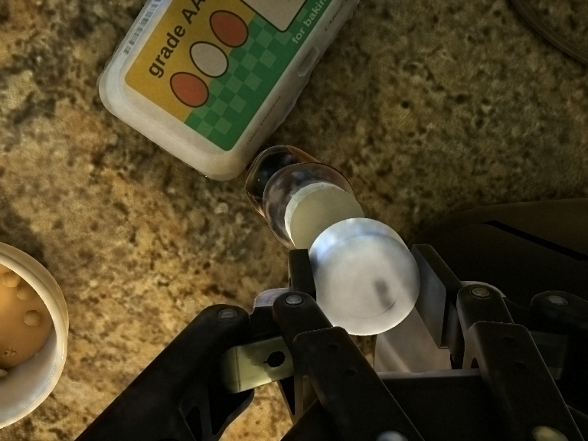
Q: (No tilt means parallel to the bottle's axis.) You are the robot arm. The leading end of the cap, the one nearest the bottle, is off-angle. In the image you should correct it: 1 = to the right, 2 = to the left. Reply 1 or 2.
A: 2
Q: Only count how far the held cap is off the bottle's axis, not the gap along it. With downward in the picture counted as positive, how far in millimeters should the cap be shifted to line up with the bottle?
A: -9 mm
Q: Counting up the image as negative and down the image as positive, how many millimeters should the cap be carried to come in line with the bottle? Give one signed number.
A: -9 mm
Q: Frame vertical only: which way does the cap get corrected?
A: Toward the top
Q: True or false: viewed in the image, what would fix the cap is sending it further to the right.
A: False
